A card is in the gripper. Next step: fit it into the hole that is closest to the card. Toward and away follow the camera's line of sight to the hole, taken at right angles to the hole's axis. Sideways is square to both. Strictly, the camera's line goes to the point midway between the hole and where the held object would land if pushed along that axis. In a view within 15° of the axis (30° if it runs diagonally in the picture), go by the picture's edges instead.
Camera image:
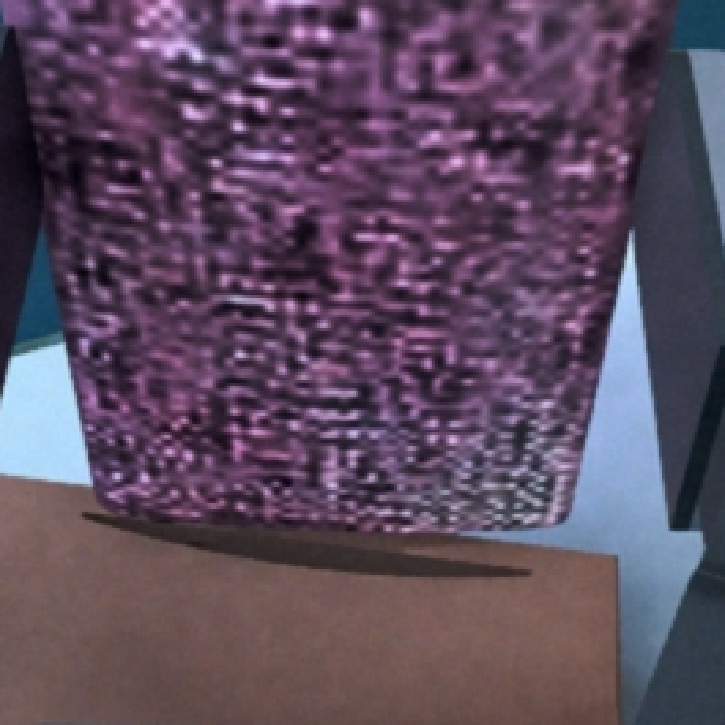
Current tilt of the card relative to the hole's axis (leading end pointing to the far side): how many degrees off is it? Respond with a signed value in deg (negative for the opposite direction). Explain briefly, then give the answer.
Leading end at (333, 524)
50 mm back along its center line: (335, 237)
If it were straight, that would be at (437, 330)
The difference has a component of 45.9 px to the far side
At about 8.81 px/mm, that's 45.9 / 8.81 = 5.2 mm
Its tail end leans asin(5.2 / 50) = 6° that way, so its leading end points to the near side
=> -6
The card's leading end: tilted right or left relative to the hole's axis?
Right
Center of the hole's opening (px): (312, 555)
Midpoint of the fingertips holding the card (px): (339, 139)
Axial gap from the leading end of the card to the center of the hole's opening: 10.5 mm
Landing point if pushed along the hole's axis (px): (316, 555)
